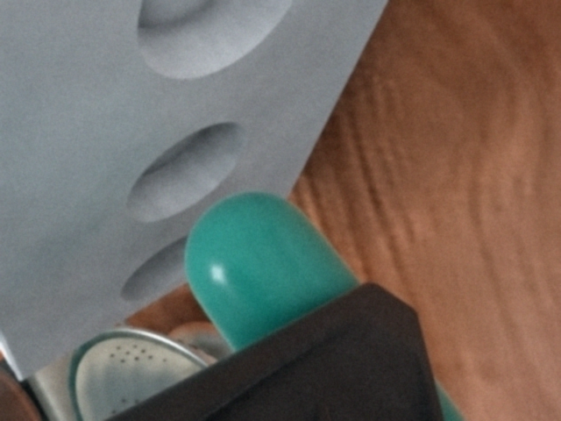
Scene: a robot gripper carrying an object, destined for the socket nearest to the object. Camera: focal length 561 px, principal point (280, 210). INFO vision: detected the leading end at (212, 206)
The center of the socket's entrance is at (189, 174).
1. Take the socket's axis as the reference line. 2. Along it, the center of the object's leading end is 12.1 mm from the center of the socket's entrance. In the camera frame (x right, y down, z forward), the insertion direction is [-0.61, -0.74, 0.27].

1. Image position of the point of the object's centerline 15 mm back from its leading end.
(263, 271)

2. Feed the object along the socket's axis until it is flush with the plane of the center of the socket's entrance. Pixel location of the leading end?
(174, 157)

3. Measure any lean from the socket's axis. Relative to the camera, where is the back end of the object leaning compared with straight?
Away from the camera

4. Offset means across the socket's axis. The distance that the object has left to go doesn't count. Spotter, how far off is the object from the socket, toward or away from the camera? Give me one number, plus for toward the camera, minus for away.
+10.2 mm
